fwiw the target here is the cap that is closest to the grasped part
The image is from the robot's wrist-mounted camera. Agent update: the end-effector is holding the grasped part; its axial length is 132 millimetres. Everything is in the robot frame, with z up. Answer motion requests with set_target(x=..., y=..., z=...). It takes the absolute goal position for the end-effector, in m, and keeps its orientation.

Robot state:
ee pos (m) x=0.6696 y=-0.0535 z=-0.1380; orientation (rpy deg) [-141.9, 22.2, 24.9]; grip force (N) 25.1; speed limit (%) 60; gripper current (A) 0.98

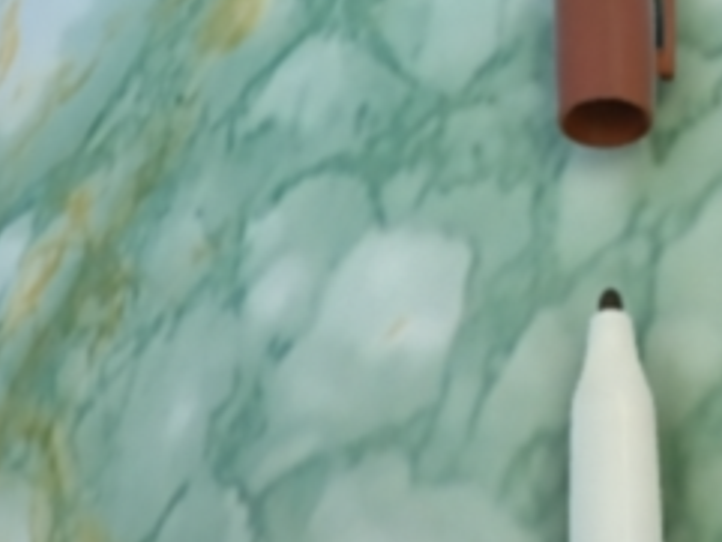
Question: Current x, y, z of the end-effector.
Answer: x=0.6696 y=-0.0535 z=-0.1380
